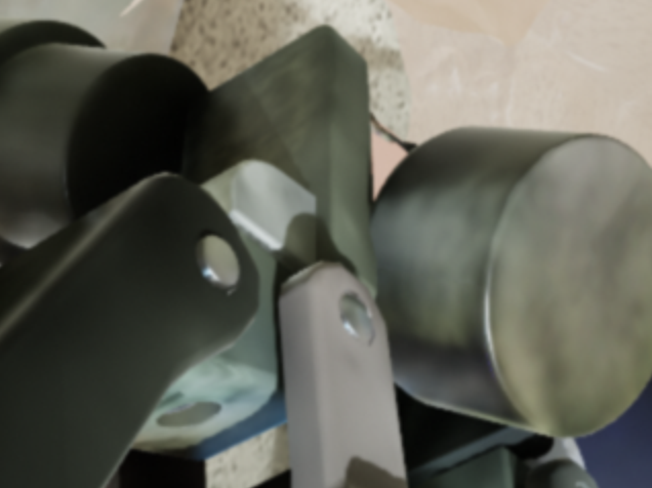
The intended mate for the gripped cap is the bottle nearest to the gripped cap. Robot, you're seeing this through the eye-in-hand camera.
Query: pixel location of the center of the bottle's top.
(150, 161)
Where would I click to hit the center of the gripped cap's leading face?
(455, 264)
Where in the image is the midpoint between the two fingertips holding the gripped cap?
(359, 159)
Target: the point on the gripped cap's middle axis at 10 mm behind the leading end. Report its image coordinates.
(524, 275)
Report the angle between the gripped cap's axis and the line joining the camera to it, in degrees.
46
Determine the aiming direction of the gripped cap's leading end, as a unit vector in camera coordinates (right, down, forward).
[-0.72, -0.03, 0.69]
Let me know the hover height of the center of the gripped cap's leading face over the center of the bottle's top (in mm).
34
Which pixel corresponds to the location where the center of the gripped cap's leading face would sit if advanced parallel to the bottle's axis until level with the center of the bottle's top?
(224, 222)
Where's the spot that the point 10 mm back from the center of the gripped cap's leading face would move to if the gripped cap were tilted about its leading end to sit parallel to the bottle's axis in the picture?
(534, 278)
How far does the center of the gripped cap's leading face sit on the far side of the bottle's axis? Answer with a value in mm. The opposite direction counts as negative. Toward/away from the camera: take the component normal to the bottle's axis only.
+14
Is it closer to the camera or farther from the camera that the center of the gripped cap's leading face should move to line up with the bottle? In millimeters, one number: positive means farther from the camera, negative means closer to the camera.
-14
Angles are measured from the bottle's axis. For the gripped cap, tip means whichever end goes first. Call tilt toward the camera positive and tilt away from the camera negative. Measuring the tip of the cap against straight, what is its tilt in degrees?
-10°
